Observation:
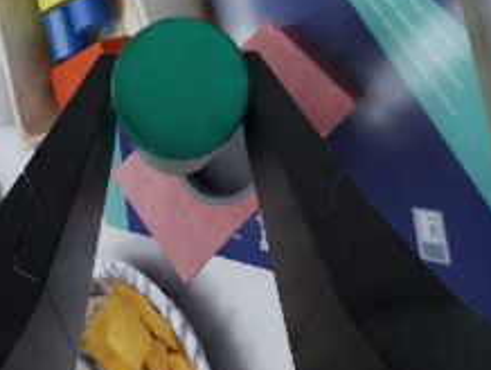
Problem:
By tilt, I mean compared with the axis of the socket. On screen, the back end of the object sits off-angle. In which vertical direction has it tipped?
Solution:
Up
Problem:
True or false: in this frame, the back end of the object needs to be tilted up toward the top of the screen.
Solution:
False
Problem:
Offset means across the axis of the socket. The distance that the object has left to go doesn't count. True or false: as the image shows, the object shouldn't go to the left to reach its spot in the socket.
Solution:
True
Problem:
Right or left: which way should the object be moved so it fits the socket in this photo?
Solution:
right
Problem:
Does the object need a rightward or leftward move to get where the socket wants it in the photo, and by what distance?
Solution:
Rightward, 9 mm
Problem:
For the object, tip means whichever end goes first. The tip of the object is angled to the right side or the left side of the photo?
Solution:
It is angled to the left side.
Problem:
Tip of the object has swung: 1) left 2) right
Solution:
1
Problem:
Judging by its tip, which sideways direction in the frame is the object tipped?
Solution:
Left
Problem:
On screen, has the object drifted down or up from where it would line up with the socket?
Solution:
Up
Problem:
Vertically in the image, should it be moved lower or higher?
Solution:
Lower
